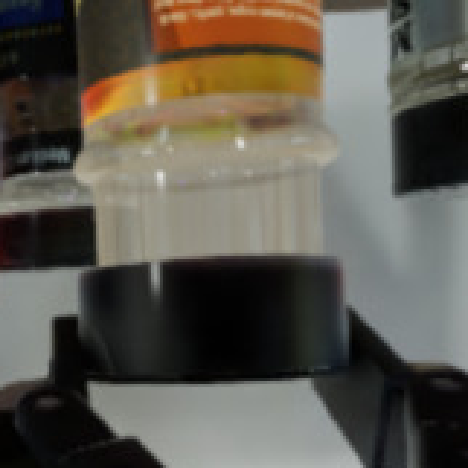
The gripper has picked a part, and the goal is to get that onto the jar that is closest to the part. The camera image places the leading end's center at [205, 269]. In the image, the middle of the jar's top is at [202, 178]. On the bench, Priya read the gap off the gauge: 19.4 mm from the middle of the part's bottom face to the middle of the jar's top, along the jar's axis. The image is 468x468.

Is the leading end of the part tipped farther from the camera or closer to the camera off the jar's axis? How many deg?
Farther, 5°
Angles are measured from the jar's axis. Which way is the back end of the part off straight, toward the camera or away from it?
Toward the camera, by 5°.
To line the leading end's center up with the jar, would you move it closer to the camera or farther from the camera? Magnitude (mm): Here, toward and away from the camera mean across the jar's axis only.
Unclear from this view: probably between 18.0 mm closer and 3.0 mm farther. I'd look again from closer, or from another side.
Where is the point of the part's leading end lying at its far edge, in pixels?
[206, 279]
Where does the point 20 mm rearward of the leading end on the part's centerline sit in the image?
[210, 363]
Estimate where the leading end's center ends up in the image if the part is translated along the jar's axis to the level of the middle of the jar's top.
[201, 178]
